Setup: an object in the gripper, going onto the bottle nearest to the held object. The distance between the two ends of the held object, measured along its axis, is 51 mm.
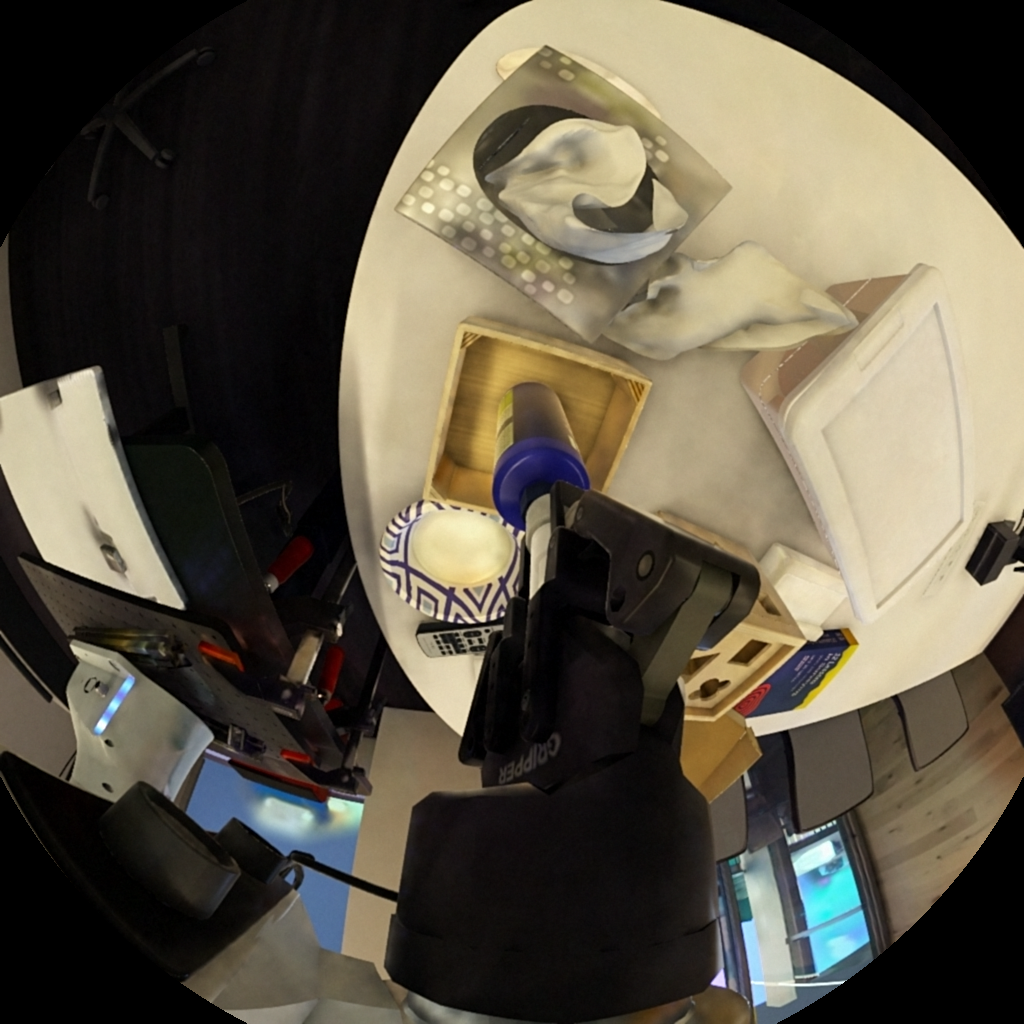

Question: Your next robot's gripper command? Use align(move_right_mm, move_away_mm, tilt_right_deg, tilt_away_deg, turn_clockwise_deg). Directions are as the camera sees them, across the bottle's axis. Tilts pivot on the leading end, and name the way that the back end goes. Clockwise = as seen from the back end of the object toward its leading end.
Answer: align(-5.2, -0.1, 4, -3, 0)
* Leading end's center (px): (556, 517)
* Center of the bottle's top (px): (544, 515)
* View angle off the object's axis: 37.2 deg
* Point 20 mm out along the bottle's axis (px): (548, 540)
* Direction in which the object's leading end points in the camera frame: [0.06, -0.59, 0.80]
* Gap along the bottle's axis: 3.5 mm
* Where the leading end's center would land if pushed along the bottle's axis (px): (555, 513)
